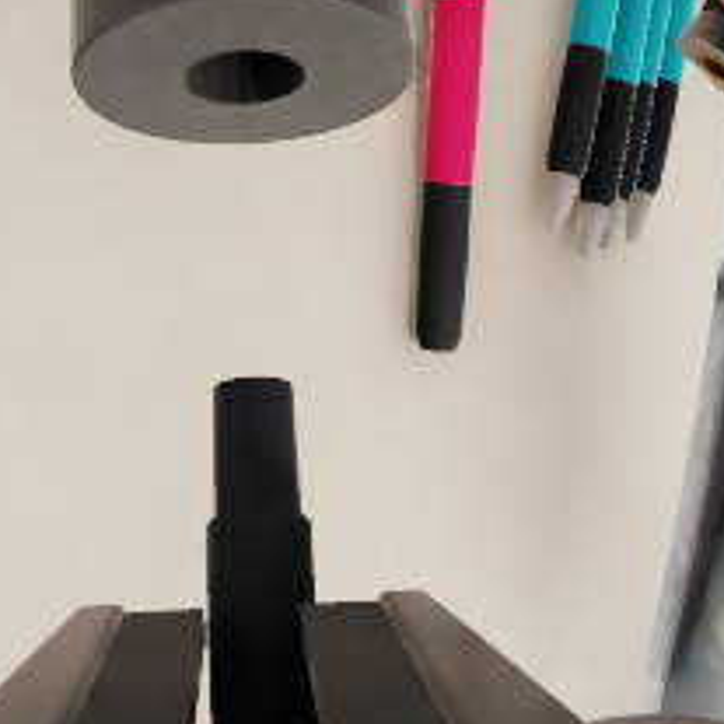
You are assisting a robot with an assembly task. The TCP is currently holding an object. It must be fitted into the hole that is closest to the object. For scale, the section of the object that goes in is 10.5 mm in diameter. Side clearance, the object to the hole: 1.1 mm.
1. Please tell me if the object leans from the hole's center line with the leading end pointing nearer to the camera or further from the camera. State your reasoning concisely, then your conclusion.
If it were straight, the object would be seen about 78° from end-on
It's seen about 73° from end-on
Its rear end leans 78 - 73 = 5° nearer to the camera, so its leading end points further from the camera
Answer: further
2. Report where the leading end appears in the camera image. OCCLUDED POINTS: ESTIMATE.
(253, 387)
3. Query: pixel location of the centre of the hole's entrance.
(244, 78)
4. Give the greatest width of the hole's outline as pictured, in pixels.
122
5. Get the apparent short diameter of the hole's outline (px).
54
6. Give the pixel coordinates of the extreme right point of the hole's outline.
(305, 76)
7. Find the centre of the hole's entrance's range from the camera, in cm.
12.8 cm
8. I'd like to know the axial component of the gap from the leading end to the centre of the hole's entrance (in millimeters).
34.6
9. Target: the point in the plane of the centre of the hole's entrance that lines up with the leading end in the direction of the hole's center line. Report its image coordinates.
(238, 81)
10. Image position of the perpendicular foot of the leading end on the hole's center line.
(259, 386)
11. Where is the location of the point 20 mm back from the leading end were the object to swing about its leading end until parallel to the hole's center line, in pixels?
(261, 586)
